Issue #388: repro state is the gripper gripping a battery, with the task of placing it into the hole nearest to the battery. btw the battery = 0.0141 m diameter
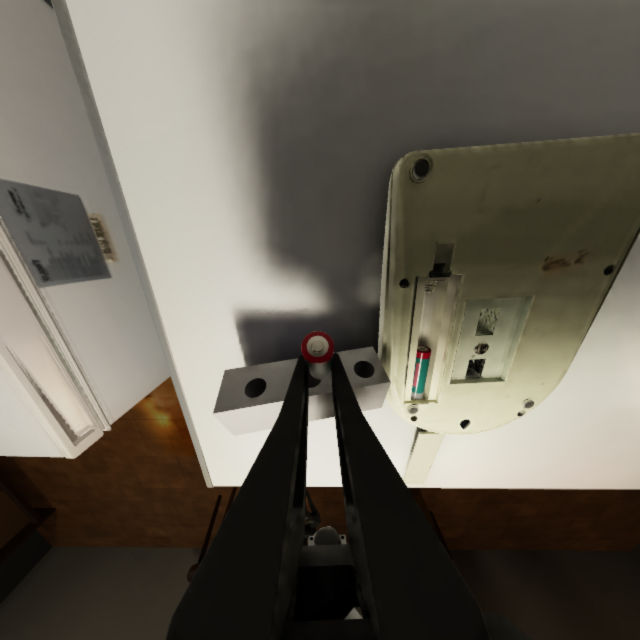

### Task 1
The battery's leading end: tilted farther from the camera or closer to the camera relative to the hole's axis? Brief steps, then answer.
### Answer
If it were straight, the battery would be seen about 35° from end-on
It's seen about 11° from end-on
Its rear end leans 35 - 11 = 24° closer to the camera, so its leading end points farther from the camera
So: Farther
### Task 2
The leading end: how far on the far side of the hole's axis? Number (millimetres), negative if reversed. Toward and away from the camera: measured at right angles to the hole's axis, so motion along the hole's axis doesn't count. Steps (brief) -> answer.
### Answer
Leading end at (320, 368), hole at (311, 378)
Gap along the axis ≈ 20.7 mm
Pushed straight in, it lands at (321, 385)
Its miss has a component of 8.4 px closer to the camera
Scale that way ≈ 1.2 px/mm
Offset = 8.4 / 1.2 = 7.0 mm
So: -7.0
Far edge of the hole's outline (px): (310, 369)
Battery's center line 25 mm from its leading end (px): (319, 359)
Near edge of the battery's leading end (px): (321, 379)
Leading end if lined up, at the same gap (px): (308, 361)
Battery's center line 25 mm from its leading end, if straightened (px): (317, 342)
